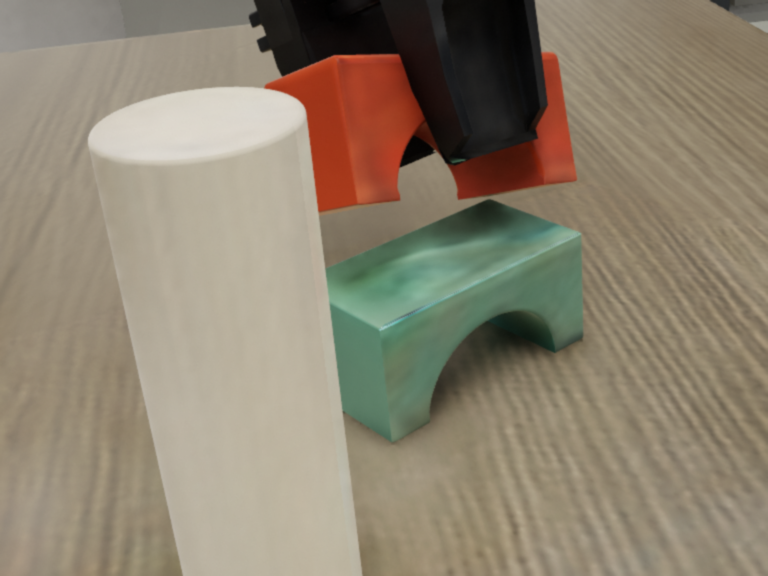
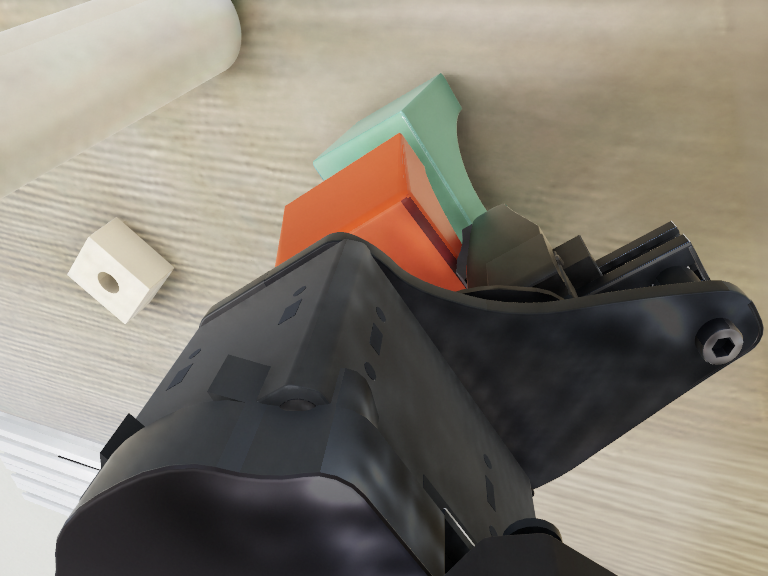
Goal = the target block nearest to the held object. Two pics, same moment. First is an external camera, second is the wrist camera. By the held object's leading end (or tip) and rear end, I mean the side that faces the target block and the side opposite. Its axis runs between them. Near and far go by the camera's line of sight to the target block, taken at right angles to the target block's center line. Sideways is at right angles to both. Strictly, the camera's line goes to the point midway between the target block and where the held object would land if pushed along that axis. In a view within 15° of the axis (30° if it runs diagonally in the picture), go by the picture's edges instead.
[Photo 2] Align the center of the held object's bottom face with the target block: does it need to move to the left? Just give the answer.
yes
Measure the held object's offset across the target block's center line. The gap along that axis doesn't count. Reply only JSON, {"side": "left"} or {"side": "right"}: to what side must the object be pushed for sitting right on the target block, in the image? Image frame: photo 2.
{"side": "left"}
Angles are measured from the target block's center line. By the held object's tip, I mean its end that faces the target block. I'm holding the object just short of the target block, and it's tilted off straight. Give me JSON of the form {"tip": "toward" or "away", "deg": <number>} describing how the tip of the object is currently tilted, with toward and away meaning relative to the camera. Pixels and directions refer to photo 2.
{"tip": "away", "deg": 13.6}
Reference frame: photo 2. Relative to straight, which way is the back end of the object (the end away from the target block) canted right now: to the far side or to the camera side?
Camera side
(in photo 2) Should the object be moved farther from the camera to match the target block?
Yes
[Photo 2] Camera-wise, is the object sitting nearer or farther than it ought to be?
nearer
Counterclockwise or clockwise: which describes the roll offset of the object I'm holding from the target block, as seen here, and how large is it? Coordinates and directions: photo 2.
Clockwise, 1.6°.
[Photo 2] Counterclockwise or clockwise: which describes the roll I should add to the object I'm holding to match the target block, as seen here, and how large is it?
Counterclockwise, 1.6°.
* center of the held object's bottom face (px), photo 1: (431, 200)
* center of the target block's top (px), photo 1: (441, 255)
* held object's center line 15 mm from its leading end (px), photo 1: (422, 132)
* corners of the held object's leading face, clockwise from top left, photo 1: (279, 220), (358, 205), (578, 180), (489, 196)
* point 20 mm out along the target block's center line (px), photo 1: (435, 171)
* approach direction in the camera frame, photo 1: [0.08, 0.88, 0.46]
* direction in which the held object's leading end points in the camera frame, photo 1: [0.13, 0.99, 0.04]
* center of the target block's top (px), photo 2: (418, 238)
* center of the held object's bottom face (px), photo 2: (413, 263)
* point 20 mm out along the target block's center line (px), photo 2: (388, 281)
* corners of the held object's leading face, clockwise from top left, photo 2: (283, 205), (399, 130), (528, 313), (425, 368)
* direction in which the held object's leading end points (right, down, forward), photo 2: [-0.04, -0.57, 0.82]
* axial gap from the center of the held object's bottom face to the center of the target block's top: 12.1 mm
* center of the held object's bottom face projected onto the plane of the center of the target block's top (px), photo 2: (430, 237)
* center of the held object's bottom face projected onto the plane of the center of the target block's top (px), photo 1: (435, 249)
